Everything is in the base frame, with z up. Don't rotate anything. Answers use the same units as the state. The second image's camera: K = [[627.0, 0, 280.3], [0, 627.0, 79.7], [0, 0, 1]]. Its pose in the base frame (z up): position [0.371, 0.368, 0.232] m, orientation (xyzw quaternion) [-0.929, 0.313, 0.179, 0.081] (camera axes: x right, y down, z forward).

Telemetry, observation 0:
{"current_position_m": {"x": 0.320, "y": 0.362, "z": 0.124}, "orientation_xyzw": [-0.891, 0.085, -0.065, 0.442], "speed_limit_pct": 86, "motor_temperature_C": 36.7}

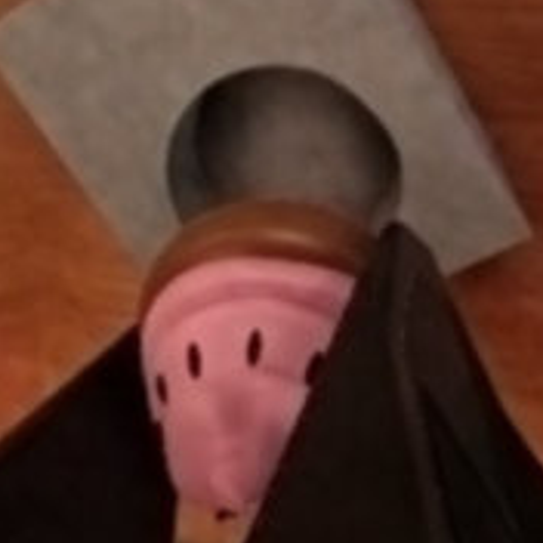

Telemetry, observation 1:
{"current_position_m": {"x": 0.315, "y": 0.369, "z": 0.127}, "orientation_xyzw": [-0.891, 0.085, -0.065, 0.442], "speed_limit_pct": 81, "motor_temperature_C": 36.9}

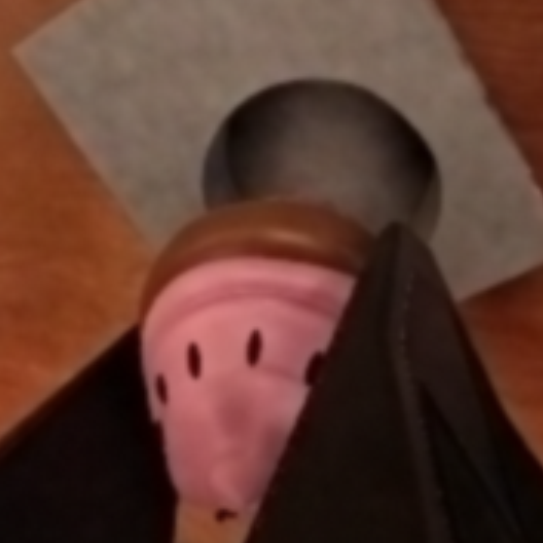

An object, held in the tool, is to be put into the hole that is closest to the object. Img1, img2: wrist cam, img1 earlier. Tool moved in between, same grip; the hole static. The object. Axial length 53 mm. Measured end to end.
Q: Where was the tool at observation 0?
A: {"x": 0.320, "y": 0.362, "z": 0.124}
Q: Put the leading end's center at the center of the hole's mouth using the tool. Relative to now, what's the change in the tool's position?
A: {"x": 0.005, "y": 0.008, "z": -0.011}
